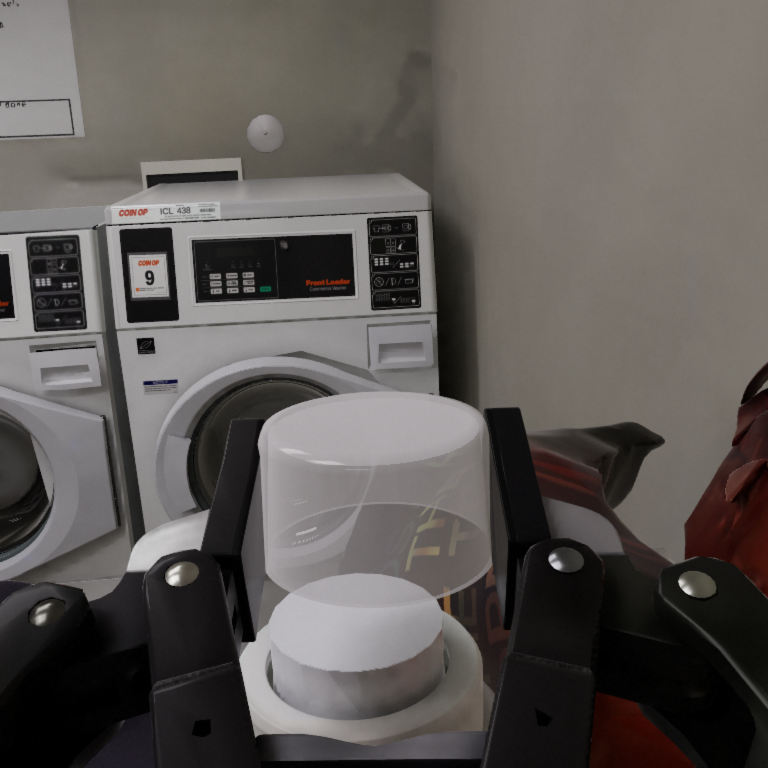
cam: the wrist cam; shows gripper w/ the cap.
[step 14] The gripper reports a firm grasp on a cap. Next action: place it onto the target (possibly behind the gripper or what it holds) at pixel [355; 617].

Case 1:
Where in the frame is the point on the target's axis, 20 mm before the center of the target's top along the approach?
(351, 539)
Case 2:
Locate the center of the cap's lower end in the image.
(379, 548)
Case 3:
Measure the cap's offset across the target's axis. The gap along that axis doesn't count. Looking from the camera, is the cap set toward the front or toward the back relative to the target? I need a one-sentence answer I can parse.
It is set toward the front.
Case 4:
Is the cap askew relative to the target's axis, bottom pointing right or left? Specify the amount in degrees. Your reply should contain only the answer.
0°
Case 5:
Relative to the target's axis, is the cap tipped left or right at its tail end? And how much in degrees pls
0°
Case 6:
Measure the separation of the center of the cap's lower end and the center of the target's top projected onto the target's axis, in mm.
29.1 mm
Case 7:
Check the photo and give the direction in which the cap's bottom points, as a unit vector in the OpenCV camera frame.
[0.04, 0.97, 0.26]
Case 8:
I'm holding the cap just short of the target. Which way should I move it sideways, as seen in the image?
Left.
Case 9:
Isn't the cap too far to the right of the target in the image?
Yes
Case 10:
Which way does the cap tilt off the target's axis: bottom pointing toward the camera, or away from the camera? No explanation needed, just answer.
toward
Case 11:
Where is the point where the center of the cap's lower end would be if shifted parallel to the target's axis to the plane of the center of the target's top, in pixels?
(384, 674)
